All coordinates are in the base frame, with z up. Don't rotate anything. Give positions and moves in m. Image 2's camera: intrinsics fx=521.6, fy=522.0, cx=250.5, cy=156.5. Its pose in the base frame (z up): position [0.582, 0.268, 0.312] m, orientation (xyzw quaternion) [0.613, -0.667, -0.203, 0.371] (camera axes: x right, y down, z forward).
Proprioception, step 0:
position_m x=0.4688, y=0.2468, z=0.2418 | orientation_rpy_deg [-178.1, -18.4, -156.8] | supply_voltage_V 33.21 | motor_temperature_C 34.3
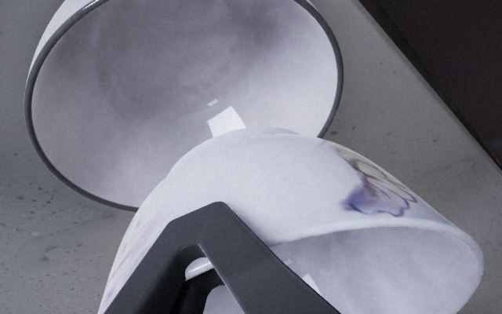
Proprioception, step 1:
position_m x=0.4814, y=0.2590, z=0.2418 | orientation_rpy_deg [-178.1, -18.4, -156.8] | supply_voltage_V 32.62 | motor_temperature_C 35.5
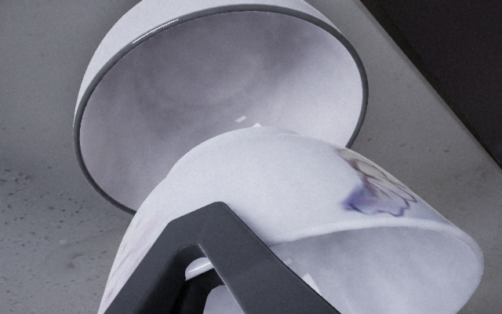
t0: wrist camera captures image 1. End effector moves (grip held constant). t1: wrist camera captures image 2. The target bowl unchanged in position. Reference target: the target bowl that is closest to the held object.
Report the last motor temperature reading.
35.5 C
